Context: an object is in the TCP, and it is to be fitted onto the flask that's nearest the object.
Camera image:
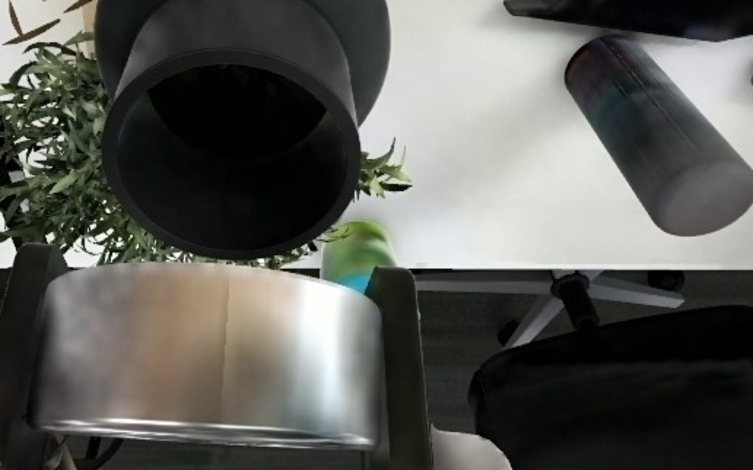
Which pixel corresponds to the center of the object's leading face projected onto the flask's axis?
(222, 253)
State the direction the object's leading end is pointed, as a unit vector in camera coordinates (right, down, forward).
[0.05, -0.94, 0.33]
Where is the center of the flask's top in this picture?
(230, 169)
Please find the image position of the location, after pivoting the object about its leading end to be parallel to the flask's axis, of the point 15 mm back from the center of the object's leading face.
(207, 377)
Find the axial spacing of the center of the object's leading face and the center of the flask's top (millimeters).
23
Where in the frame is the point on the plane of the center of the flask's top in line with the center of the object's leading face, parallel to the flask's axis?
(224, 220)
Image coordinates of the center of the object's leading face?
(215, 306)
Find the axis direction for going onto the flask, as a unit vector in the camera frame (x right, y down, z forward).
[0.03, -0.66, 0.75]
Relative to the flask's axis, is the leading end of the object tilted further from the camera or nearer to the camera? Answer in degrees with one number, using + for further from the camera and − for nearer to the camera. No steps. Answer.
-29.0
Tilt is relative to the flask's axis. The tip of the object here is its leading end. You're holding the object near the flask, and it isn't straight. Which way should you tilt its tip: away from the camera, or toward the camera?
away
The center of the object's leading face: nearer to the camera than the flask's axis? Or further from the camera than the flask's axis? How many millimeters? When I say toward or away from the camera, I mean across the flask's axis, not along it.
13 mm further
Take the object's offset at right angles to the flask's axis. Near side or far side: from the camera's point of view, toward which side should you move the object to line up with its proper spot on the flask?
Near side
